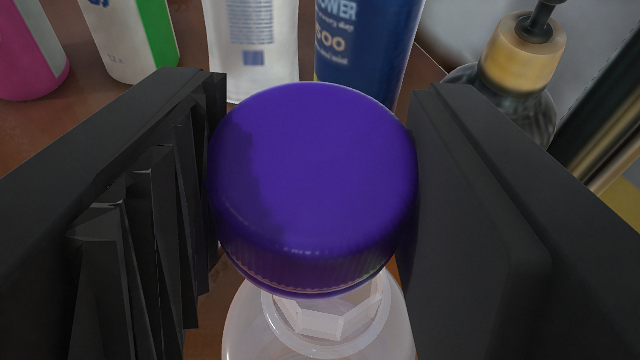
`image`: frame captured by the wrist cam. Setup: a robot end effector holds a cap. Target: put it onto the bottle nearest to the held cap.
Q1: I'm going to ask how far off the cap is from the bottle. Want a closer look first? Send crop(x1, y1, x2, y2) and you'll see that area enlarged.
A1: crop(180, 50, 490, 360)
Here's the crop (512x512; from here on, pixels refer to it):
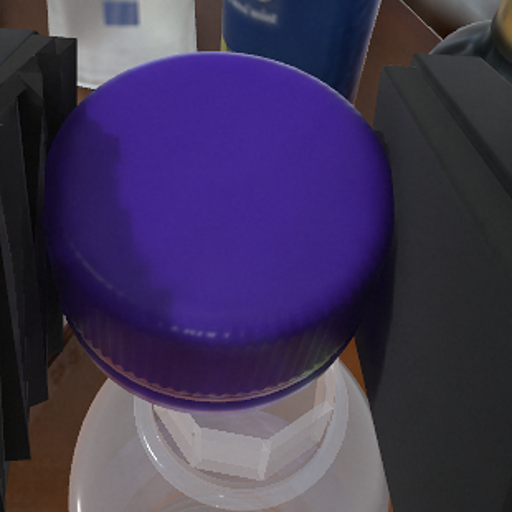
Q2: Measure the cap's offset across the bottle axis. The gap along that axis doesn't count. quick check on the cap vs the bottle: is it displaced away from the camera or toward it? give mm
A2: toward the camera, 3 mm
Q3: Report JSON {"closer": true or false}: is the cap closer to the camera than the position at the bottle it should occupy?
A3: {"closer": true}
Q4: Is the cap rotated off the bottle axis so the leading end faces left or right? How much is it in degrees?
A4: Left, 1°
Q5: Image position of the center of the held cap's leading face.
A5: [213, 271]
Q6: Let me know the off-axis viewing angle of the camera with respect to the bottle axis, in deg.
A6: 24°
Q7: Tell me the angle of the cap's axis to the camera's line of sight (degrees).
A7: 30°
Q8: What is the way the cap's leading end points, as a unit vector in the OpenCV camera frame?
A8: [-0.06, 0.55, 0.83]
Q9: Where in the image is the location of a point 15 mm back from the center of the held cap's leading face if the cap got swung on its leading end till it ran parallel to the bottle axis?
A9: [217, 182]
